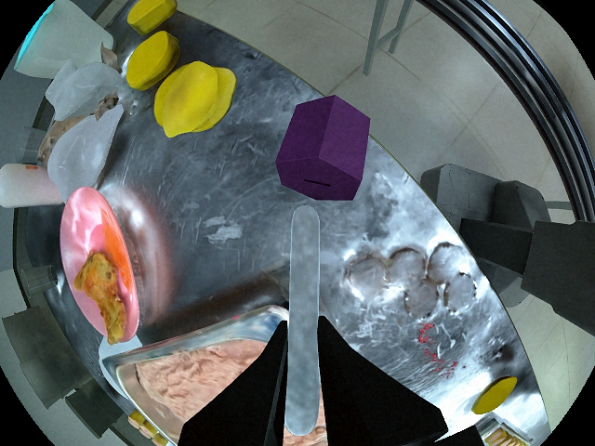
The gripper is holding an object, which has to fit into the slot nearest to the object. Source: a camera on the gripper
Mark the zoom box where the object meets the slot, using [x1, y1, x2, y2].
[200, 150, 390, 340]
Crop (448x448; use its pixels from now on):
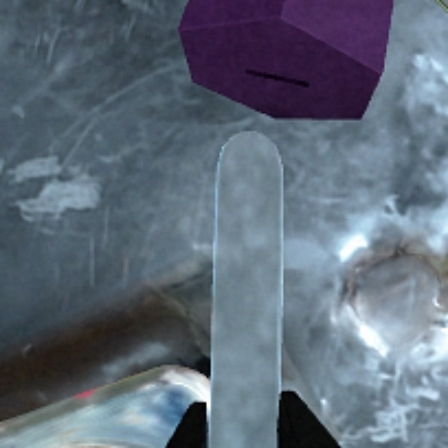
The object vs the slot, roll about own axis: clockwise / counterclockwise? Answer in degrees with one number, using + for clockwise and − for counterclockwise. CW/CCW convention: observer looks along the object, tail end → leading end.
1
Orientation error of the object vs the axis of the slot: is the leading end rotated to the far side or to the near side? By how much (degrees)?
far side, 3°
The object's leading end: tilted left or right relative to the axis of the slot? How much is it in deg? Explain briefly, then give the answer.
Leading end at (250, 131)
50 mm back along its center line: (246, 342)
If it were straight, that would be at (195, 334)
The difference has a component of 51.1 px right
At about 4.49 px/mm, that's 51.1 / 4.49 = 11.4 mm
Its tail end leans asin(11.4 / 50) = 13° that way, so its leading end points left
Answer: left, 13°
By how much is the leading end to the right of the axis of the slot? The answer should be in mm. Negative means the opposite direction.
-3.1
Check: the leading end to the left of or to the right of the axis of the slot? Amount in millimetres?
left, 3.1 mm
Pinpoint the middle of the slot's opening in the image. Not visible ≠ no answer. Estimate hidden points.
(277, 77)
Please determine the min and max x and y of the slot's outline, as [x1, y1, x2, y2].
[244, 68, 310, 87]
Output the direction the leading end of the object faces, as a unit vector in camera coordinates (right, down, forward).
[0.03, -0.95, 0.31]
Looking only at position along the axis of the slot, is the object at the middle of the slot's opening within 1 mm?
no
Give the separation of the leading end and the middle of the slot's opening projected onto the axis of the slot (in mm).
17.2 mm
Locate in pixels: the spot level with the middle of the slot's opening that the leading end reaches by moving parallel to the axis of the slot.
(266, 70)
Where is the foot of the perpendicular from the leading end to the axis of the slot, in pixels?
(261, 138)
